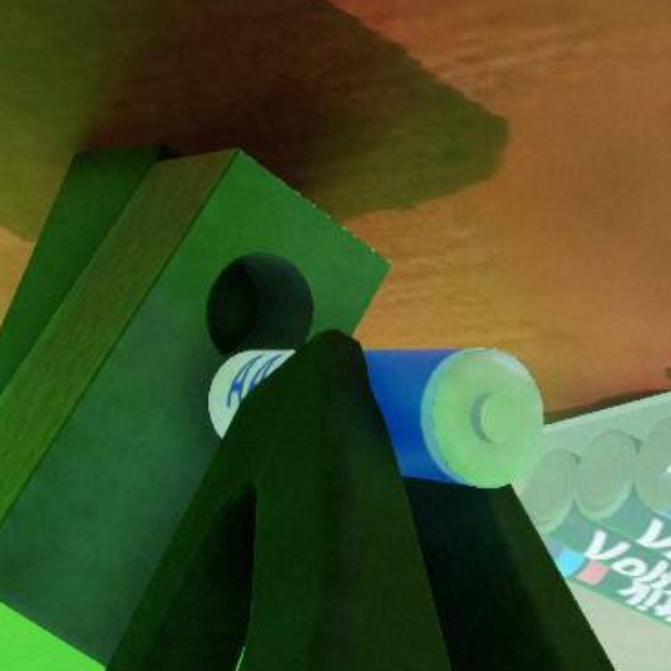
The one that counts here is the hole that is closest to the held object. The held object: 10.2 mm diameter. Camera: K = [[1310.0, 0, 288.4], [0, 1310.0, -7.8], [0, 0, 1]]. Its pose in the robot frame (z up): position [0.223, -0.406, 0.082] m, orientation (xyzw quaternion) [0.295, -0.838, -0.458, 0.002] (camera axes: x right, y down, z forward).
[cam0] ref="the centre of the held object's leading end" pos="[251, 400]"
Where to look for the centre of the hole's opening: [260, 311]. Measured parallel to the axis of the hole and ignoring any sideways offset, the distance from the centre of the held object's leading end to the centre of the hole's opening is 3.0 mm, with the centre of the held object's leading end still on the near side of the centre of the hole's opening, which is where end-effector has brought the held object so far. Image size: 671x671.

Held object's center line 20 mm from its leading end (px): [341, 407]
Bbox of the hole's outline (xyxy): [206, 252, 313, 371]
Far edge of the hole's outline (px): [312, 322]
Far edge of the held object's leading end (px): [294, 409]
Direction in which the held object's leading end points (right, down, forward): [-0.44, 0.24, 0.86]
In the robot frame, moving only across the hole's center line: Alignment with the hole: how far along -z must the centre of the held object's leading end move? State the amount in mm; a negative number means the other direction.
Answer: 8.8
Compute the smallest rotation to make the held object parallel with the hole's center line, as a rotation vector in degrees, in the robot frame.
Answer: [-5, 0, 1]
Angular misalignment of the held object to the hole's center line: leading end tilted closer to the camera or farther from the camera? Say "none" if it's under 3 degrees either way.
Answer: none
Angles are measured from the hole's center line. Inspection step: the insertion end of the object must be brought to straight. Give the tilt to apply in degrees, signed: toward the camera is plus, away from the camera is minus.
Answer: -2°
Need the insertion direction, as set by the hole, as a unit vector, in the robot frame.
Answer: [0.00, 0.96, -0.29]
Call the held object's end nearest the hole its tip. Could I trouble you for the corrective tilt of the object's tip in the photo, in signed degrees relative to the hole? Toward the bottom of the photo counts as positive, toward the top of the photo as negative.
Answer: -5°
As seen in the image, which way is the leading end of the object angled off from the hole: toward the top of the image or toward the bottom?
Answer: bottom
